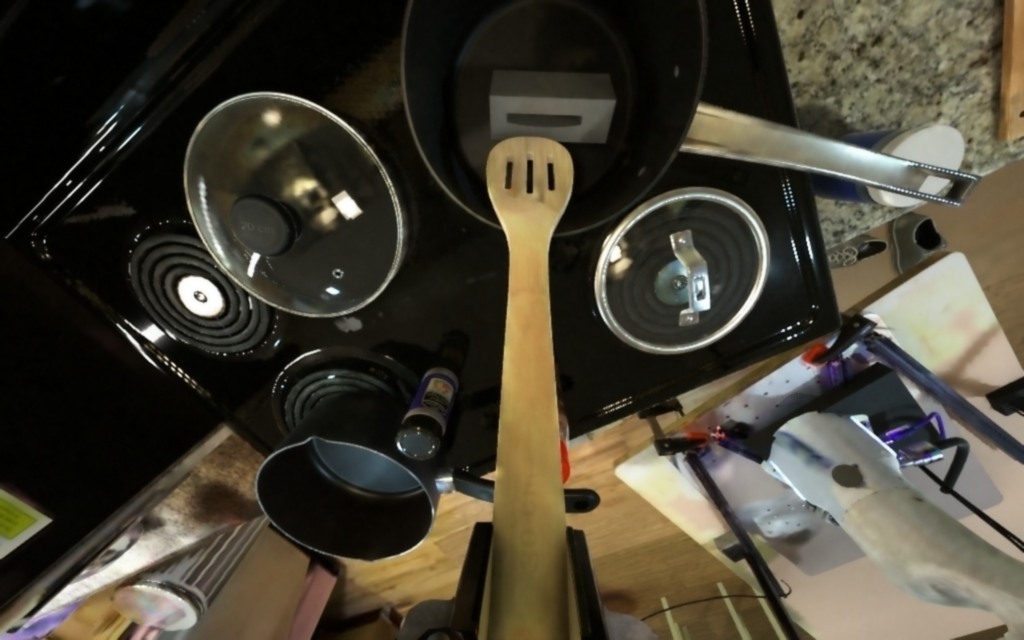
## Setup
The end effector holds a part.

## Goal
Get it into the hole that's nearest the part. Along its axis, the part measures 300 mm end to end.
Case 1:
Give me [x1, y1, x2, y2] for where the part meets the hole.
[360, 100, 630, 370]
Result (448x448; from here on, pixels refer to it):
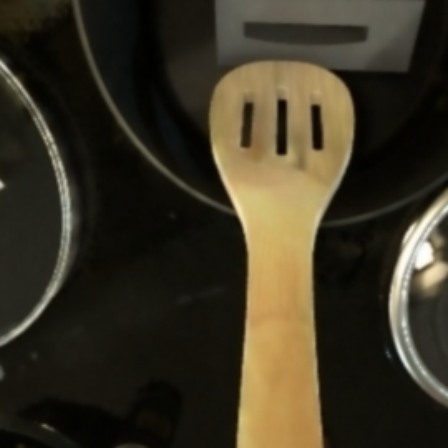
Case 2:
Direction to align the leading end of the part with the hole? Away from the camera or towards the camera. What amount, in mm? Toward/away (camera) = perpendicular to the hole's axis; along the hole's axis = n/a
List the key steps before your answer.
Leading end at (283, 66), hole at (305, 34)
Gap along the axis ≈ 6.6 mm
Pushed straight in, it lands at (283, 58)
Its miss has a component of 22.3 px away from the camera
Scale that way ≈ 2.32 px/mm
Offset = 22.3 / 2.32 = 9.6 mm
So: Towards, 9.6 mm
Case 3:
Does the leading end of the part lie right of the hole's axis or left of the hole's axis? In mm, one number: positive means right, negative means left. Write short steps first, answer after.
Leading end at (283, 66), hole at (305, 34)
Gap along the axis ≈ 6.6 mm
Pushed straight in, it lands at (283, 58)
Its miss has a component of 22.5 px left
Scale that way ≈ 2.25 px/mm
Offset = 22.5 / 2.25 = 10.0 mm
So: -10.0
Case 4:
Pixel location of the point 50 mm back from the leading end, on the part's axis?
(282, 131)
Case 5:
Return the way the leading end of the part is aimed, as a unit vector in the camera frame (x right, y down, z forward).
[0.04, -0.83, 0.56]
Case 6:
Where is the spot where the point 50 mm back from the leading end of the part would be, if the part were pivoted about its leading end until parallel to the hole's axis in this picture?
(282, 132)
